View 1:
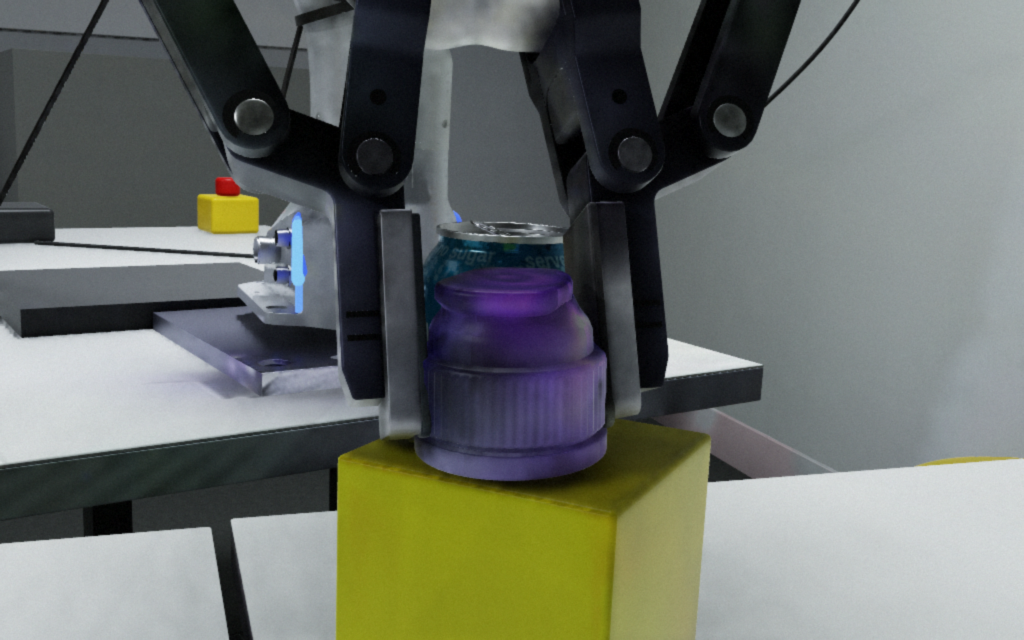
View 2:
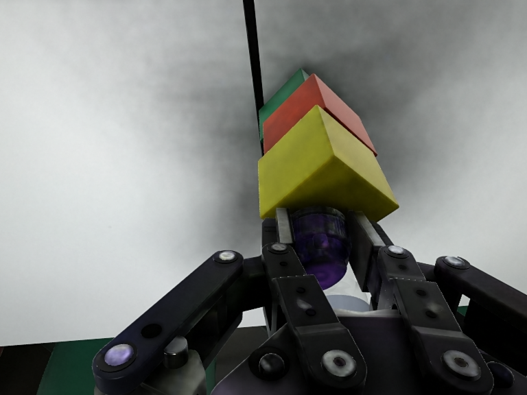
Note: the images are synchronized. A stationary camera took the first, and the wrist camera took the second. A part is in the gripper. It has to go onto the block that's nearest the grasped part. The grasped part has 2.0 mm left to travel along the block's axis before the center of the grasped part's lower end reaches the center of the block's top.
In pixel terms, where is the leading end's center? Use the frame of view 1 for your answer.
(510, 446)

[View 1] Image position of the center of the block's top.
(535, 443)

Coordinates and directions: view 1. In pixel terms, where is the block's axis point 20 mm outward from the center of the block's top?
(541, 331)

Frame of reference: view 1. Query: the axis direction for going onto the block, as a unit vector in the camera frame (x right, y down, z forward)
[-0.04, 0.98, 0.18]

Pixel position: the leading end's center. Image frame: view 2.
(315, 227)

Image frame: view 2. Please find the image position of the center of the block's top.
(329, 213)

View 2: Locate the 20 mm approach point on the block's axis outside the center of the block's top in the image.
(337, 244)

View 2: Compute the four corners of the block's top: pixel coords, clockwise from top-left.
(258, 218), (334, 154), (401, 207), (326, 257)

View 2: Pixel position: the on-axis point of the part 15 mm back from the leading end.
(318, 251)

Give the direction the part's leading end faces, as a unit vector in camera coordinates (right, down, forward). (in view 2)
[0.01, -0.69, 0.73]

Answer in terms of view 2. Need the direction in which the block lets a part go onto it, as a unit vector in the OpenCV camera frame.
[-0.04, -0.67, 0.74]

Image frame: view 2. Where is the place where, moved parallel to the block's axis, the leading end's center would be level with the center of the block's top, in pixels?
(314, 224)

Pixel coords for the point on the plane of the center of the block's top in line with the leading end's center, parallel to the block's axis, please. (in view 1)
(510, 458)

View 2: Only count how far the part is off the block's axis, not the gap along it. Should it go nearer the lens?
Yes

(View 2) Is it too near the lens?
No

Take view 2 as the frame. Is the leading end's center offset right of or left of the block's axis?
left

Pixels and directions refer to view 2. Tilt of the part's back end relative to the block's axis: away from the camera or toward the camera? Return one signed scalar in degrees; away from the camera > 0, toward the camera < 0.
1

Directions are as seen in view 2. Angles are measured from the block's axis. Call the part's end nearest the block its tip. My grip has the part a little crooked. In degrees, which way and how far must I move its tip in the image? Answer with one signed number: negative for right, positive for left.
3°

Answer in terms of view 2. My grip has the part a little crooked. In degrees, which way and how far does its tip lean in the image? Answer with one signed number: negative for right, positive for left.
-3°

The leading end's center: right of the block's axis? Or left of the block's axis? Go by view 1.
left

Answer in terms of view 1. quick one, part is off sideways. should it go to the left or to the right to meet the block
to the right
